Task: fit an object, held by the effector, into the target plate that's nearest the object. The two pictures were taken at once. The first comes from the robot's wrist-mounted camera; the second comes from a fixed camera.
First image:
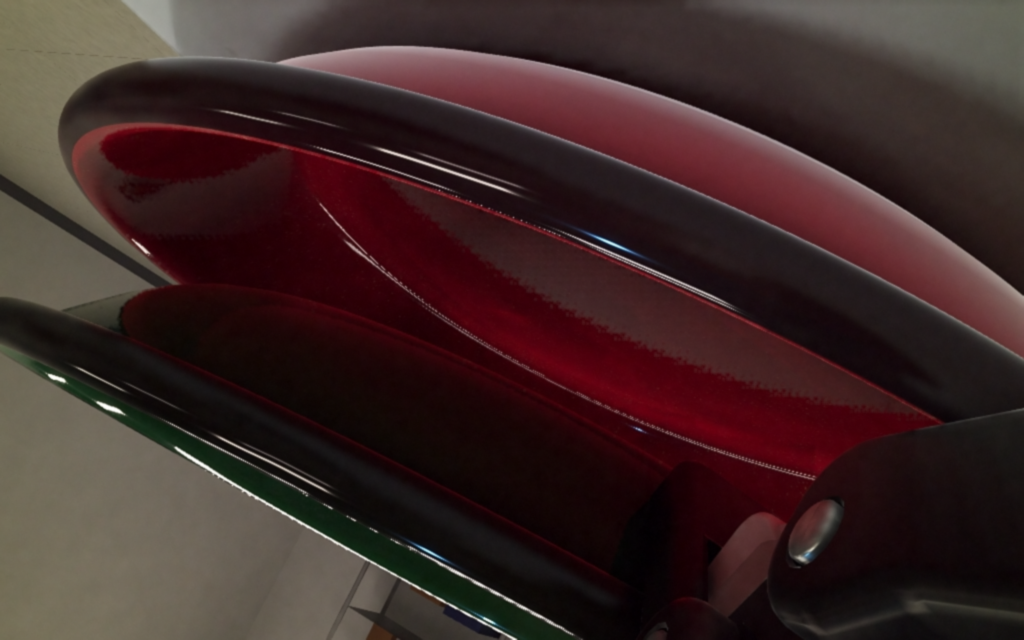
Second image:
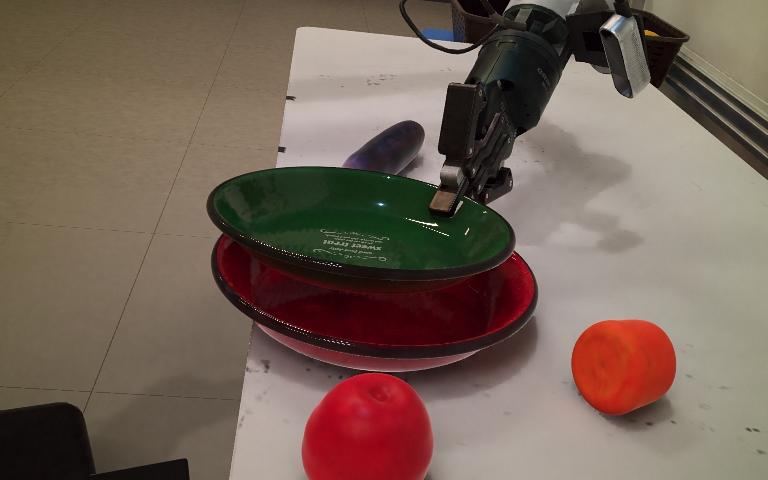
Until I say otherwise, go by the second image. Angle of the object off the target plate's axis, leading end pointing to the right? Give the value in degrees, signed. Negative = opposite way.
-1
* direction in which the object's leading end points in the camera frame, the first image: [0.45, -0.83, 0.34]
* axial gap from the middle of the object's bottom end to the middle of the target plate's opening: 1.03 cm
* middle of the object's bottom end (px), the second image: (358, 250)
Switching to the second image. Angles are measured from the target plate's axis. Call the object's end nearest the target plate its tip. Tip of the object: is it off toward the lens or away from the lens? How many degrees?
Toward the lens, 5°
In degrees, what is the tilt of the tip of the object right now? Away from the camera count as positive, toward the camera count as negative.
-5°
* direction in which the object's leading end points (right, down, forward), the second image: [-0.13, 0.93, 0.34]
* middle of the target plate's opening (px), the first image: (570, 451)
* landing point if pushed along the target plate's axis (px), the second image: (357, 262)
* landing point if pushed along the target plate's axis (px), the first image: (526, 437)
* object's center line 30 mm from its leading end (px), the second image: (363, 213)
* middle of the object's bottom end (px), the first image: (508, 474)
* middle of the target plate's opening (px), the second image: (377, 261)
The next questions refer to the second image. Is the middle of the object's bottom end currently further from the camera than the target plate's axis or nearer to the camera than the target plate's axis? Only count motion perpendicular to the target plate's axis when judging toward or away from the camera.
nearer
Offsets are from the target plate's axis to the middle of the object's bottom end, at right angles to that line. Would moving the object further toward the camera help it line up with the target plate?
No
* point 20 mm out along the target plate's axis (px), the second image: (380, 238)
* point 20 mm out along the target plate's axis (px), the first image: (535, 530)
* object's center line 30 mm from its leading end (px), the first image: (451, 588)
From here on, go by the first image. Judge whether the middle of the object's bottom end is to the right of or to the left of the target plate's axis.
left
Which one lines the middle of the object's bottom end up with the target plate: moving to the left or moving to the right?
right
